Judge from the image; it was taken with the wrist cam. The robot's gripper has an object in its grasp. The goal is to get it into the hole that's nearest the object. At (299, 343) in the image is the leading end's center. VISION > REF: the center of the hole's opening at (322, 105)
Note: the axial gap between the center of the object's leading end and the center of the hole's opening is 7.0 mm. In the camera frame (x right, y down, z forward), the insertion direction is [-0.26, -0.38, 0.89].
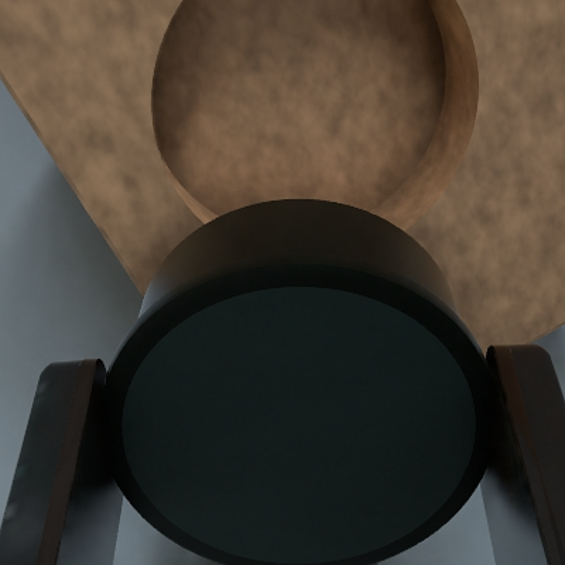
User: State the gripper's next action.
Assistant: Swing the object's rear end 13° right and 7° toward the top of the picture, pivoting on its leading end. Shift the object 5 mm right and 31 mm toward the top of the picture. Then push it straight in.
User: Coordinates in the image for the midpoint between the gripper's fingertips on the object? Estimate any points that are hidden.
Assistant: (298, 388)
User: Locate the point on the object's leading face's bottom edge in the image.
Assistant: (301, 465)
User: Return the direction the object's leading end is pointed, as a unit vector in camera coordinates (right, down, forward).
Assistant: [-0.03, -0.50, 0.87]
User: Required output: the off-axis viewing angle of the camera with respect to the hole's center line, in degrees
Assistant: 19°
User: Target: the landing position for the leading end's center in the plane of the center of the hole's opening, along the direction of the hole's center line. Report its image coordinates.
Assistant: (288, 322)
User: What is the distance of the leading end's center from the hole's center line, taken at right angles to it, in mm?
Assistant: 31 mm
